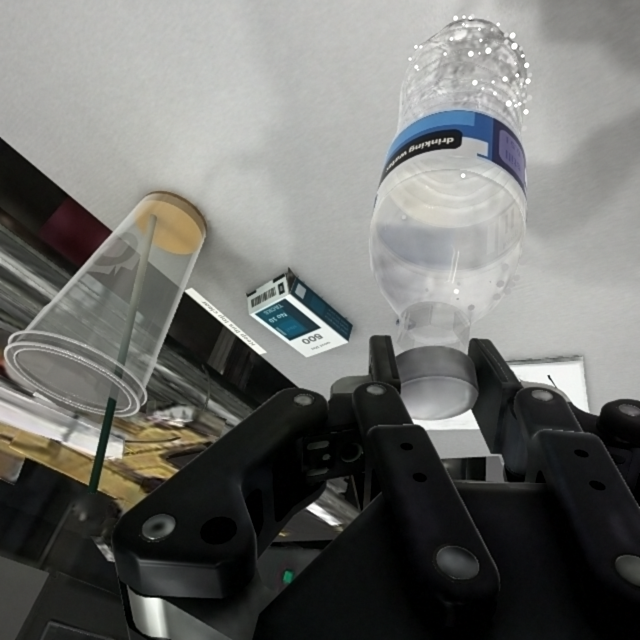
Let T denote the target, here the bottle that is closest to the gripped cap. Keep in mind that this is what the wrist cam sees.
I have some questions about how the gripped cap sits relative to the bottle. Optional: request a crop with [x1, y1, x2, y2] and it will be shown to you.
[370, 300, 500, 430]
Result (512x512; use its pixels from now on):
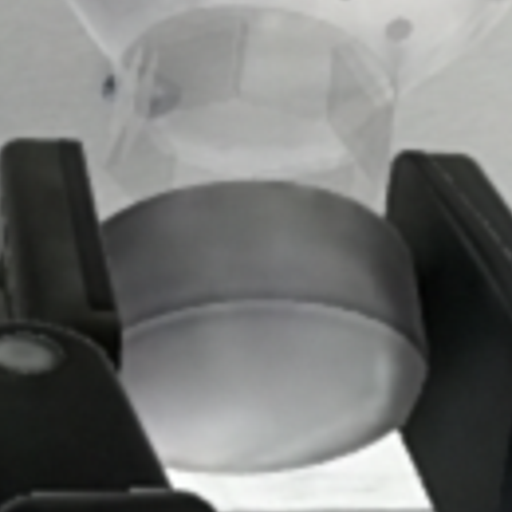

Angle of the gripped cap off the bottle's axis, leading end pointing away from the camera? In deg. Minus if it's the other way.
0.5

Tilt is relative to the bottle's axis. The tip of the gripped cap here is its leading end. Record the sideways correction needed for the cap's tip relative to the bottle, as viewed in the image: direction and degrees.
Right, 10.9°

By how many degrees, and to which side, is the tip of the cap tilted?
10.9° to the left

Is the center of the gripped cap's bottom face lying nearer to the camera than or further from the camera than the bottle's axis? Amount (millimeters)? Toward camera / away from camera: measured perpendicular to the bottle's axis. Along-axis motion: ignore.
Further, 3.2 mm

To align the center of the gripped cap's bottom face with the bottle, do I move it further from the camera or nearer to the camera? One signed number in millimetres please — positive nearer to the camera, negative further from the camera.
3.2
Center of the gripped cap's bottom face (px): (232, 274)
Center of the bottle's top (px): (242, 174)
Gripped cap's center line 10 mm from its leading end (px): (243, 376)
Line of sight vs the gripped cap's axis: 57.5°
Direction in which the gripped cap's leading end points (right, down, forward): [0.05, -0.78, 0.62]
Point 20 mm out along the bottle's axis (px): (218, 373)

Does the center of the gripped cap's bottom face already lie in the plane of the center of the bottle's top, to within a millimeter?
No
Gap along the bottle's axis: 8.3 mm
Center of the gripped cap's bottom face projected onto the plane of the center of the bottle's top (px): (242, 195)
